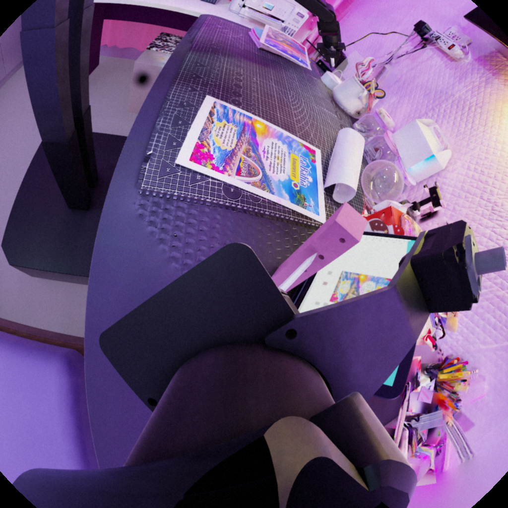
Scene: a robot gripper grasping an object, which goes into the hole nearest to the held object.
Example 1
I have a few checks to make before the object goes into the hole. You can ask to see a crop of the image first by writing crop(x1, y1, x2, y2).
crop(260, 190, 360, 290)
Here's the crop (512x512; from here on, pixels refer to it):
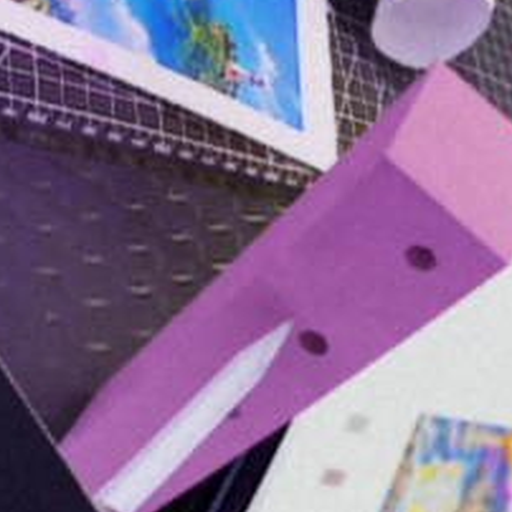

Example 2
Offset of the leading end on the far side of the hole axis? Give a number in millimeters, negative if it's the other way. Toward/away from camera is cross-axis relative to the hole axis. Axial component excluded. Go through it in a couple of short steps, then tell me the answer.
Leading end at [291, 321], hole at [313, 342]
Gap along the axis ≈ 0.6 mm
Pushed straight in, it lands at [292, 320]
Its miss has a component of 9.0 px closer to the camera
Scale that way ≈ 3.09 px/mm
Offset = 9.0 / 3.09 = 2.9 mm
Answer: -2.9

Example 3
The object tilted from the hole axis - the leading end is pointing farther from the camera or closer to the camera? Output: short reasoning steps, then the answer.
Leading end at [291, 321]
50 mm back along its center line: [168, 449]
If it were straight, that would be at [183, 499]
The difference has a component of 28.2 px closer to the camera
At about 2.87 px/mm, that's 28.2 / 2.87 = 9.8 mm
Its rear end leans asin(9.8 / 50) = 11° that way, so its leading end points farther from the camera
Answer: farther

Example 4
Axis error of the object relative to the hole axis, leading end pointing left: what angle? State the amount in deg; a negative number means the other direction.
-8

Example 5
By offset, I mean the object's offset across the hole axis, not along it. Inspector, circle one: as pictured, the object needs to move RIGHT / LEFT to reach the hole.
Right

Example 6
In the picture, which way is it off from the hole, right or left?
left
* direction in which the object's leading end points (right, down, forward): [0.63, -0.46, 0.63]
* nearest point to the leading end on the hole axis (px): [312, 344]
